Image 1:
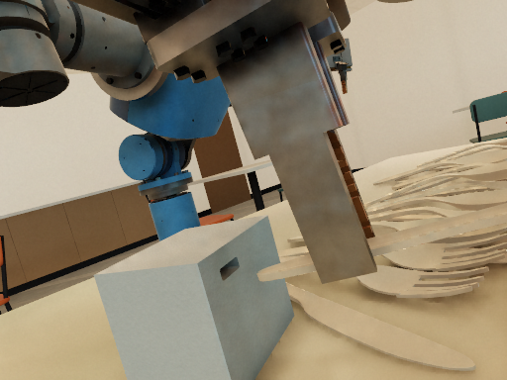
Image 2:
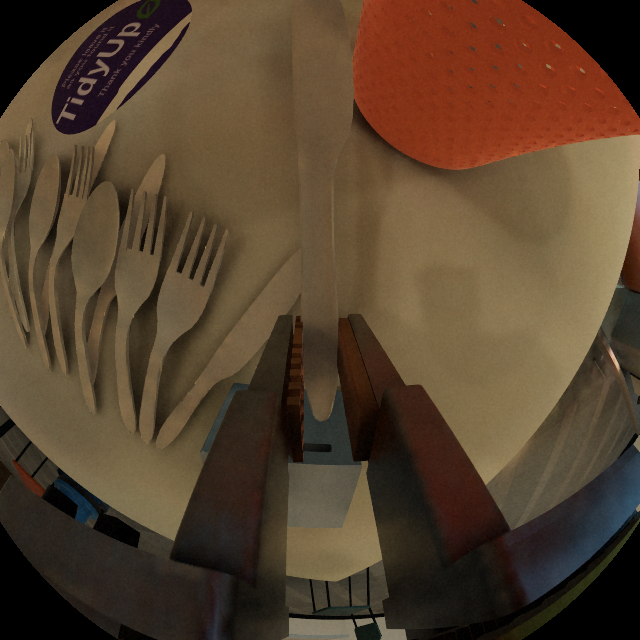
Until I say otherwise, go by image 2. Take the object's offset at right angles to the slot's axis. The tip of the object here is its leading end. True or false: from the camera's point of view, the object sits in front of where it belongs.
False
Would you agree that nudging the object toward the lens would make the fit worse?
No
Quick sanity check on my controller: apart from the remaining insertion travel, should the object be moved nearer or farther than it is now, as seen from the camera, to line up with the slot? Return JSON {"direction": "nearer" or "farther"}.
{"direction": "nearer"}
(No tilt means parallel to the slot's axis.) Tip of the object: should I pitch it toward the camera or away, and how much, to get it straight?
Toward, 7°
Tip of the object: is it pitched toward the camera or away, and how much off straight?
Away, 7°
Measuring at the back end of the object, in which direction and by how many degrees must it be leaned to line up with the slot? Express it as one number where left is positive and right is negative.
-6°
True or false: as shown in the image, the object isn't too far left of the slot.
True
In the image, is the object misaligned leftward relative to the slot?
No
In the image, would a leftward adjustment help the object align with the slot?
Yes
